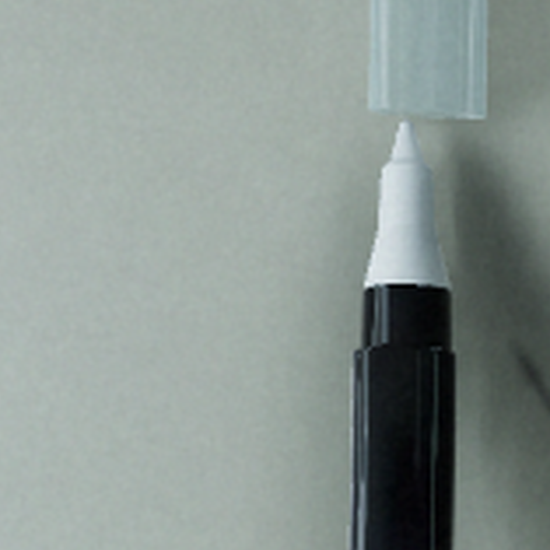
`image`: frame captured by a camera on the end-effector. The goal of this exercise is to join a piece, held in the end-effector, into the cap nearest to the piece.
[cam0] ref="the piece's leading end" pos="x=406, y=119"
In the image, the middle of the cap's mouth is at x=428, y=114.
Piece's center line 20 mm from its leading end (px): x=407, y=318
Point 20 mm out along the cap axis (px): x=422, y=318
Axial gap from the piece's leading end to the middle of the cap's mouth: 0.5 mm
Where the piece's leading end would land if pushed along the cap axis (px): x=407, y=114
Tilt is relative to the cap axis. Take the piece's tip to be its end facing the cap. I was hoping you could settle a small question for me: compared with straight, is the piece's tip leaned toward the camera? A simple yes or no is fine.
No
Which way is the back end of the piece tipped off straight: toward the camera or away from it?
The back end is tipped toward the camera.
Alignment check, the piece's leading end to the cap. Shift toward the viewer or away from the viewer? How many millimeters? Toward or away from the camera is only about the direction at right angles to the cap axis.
Can't tell exactly from this view: probably between 22.0 mm toward and 1.0 mm away. I'd look again from closer, or from another side.
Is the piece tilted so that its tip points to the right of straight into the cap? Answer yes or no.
no
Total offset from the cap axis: 2.9 mm
